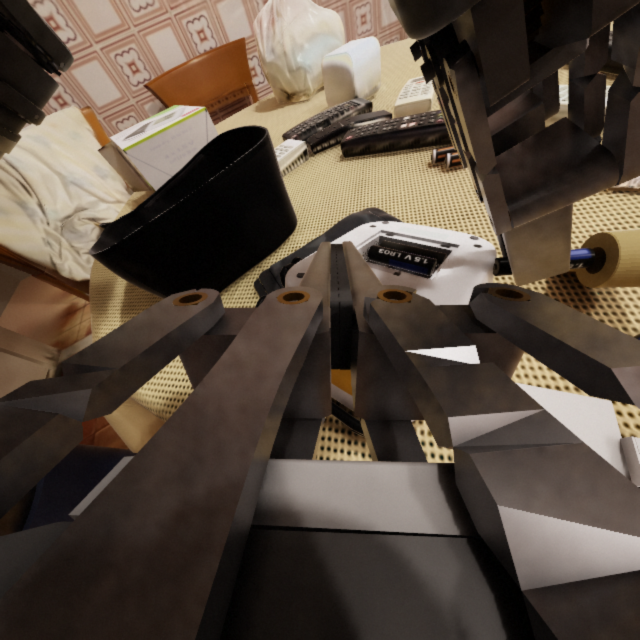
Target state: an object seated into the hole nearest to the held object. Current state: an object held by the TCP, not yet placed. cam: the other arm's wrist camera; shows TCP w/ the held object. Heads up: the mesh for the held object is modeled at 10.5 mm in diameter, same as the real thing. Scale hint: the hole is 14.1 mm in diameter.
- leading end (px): (587, 257)
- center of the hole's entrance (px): (594, 260)
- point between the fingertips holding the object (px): (532, 259)
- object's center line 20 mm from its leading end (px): (543, 262)
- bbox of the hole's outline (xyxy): [584, 246, 606, 274]
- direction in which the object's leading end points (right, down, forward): [0.97, -0.06, -0.24]
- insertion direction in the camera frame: [0.95, 0.01, -0.31]
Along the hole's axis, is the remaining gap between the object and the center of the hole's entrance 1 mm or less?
no
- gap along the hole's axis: 4.1 mm
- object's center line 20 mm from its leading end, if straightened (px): (541, 260)
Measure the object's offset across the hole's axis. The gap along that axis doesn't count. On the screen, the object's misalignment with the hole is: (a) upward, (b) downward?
(a) upward
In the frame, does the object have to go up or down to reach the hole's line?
It has to go down in the frame.
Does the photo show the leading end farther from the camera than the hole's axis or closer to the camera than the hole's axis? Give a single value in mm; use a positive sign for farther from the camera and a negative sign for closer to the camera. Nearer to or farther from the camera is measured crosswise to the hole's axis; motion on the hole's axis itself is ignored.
-1.7
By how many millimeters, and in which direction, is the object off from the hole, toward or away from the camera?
1.7 mm toward the camera
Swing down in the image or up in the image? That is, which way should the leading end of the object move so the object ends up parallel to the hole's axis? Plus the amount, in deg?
3° down
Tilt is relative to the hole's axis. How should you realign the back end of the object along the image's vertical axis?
Tilt it up
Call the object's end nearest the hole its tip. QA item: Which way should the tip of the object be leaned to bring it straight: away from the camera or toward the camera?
The tip should be leaned 5° toward the camera.
